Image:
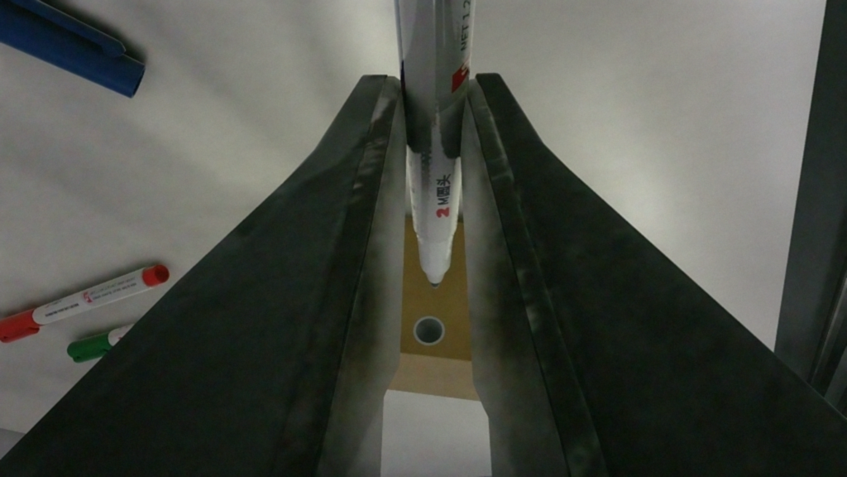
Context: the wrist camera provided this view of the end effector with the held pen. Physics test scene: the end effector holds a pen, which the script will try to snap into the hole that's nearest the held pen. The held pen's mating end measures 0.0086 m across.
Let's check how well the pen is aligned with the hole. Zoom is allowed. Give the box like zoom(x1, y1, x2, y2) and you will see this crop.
zoom(360, 180, 540, 360)
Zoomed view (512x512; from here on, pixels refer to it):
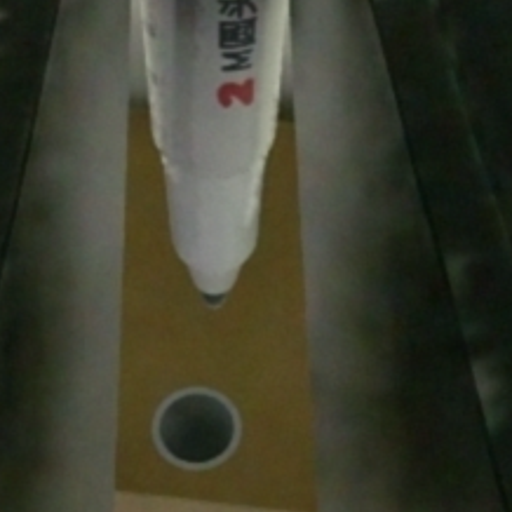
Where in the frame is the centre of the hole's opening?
(196, 427)
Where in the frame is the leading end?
(214, 302)
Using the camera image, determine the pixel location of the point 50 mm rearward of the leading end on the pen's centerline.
(213, 29)
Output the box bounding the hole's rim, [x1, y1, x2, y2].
[159, 393, 234, 463]
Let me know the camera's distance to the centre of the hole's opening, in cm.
17.3 cm
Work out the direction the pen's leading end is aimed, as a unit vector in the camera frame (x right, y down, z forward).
[0.02, 0.48, 0.87]
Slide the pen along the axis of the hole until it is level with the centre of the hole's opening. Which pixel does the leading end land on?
(218, 427)
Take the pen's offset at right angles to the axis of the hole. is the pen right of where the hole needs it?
yes
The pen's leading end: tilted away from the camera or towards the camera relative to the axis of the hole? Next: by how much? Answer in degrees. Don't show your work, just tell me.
Away, 6°
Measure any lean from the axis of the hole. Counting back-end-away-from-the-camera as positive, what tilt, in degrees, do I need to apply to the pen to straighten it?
6 degrees
